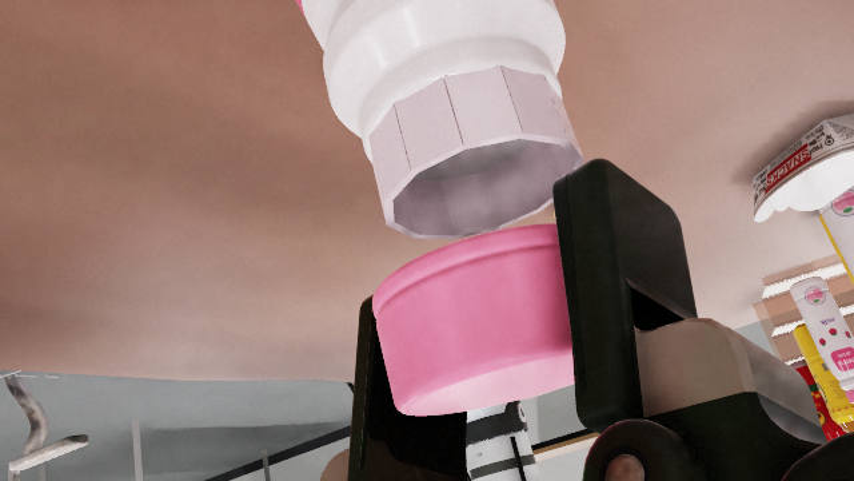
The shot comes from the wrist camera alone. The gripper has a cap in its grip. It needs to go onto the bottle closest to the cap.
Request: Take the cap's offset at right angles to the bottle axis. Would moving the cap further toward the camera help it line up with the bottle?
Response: Yes
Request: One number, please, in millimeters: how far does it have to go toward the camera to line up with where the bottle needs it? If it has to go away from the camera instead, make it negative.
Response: +7.1 mm
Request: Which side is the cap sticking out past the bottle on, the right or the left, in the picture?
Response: left
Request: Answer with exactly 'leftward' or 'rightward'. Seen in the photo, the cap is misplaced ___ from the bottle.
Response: leftward
